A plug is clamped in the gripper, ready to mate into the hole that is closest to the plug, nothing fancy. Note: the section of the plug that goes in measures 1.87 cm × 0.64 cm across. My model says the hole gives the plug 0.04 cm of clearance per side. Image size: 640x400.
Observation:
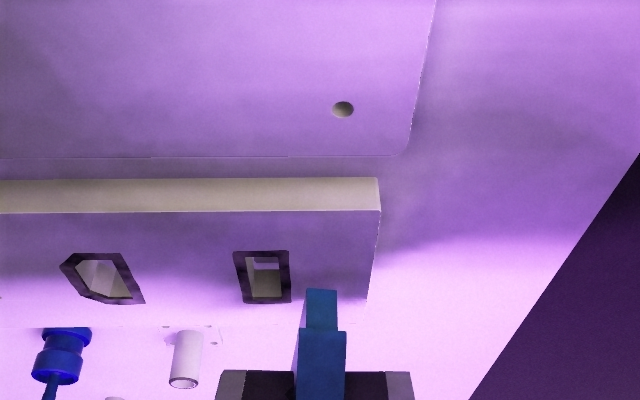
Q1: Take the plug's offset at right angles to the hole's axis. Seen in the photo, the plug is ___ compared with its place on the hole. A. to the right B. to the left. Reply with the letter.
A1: A
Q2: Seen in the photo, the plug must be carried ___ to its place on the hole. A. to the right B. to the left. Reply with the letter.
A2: B
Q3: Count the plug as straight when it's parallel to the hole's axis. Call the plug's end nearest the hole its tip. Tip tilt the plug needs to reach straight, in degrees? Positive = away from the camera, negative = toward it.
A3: -8°
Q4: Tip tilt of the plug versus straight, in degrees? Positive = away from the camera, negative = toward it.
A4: +8°
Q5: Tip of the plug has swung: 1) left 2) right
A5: 2
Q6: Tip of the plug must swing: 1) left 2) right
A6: 1
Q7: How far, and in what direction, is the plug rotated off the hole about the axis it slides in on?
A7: 8 degrees clockwise
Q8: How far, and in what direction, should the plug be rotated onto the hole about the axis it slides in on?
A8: 8 degrees counterclockwise
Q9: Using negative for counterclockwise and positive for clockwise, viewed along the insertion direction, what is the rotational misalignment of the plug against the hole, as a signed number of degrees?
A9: +8°
